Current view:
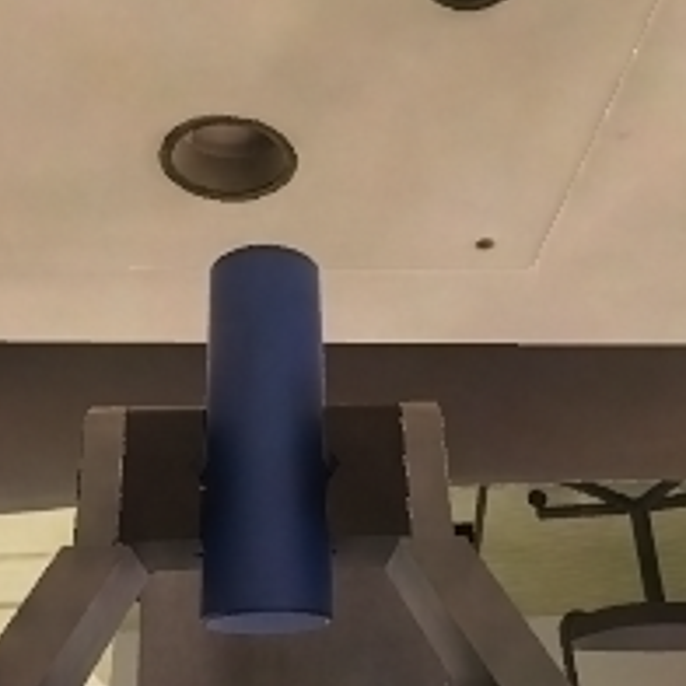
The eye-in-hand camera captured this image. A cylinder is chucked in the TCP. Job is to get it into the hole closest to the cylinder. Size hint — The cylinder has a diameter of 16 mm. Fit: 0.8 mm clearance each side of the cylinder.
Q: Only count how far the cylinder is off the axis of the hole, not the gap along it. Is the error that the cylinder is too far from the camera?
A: No

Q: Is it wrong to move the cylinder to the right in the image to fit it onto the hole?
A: Yes

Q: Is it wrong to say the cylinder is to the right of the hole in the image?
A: No
